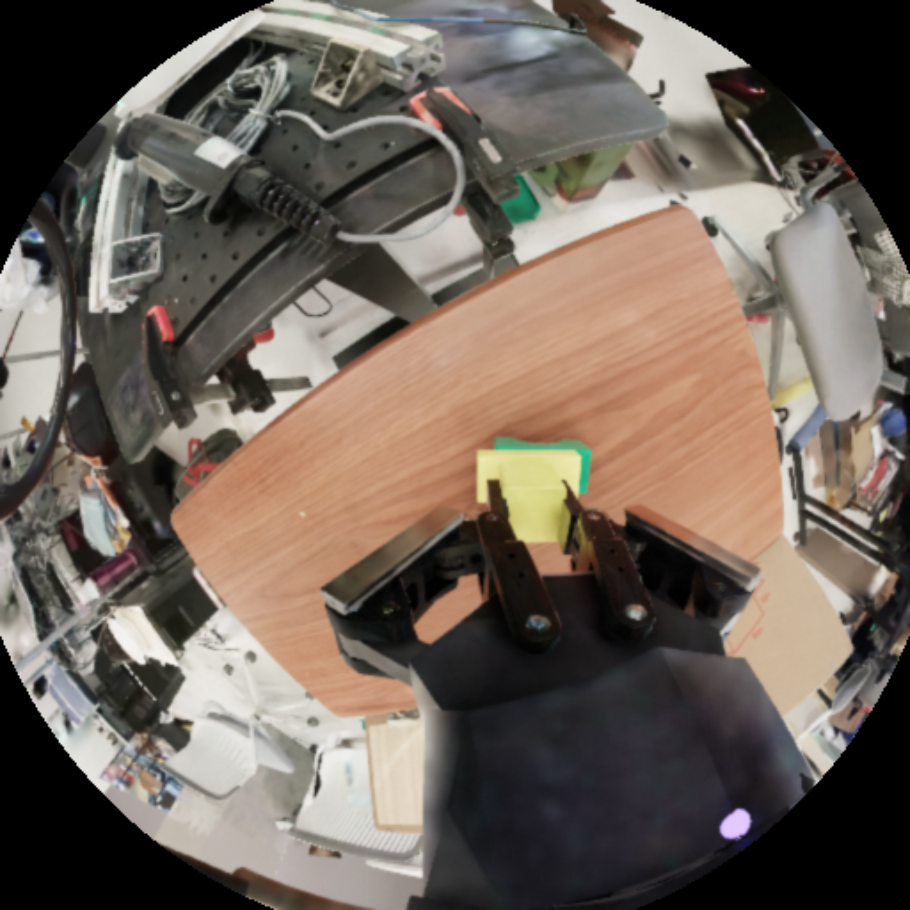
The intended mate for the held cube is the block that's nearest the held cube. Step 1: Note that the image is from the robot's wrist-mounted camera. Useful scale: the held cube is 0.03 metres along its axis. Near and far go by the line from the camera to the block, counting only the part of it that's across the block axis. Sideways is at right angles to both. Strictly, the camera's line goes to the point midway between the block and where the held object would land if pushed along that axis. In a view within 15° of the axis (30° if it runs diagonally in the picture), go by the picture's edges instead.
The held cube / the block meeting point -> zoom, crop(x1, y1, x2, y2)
crop(390, 370, 590, 570)
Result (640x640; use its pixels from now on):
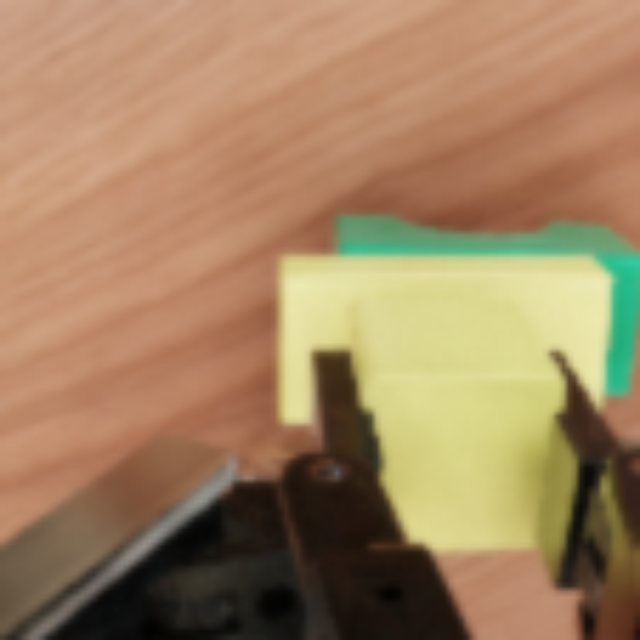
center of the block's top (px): x=447, y=351
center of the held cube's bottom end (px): x=427, y=379
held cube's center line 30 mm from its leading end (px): x=455, y=469
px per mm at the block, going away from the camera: 5.2
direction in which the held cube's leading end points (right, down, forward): [0.05, -0.33, 0.94]
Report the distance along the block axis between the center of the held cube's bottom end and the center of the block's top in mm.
Unclear at this size: probably 0 to 19 mm. A closer look would settle it.
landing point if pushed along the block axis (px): x=418, y=351
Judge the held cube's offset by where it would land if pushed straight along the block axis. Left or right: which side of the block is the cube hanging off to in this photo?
left
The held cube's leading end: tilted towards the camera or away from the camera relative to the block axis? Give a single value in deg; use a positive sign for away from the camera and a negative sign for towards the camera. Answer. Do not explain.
-5
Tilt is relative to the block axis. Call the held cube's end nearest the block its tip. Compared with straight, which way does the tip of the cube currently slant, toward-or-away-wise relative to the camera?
Toward the camera
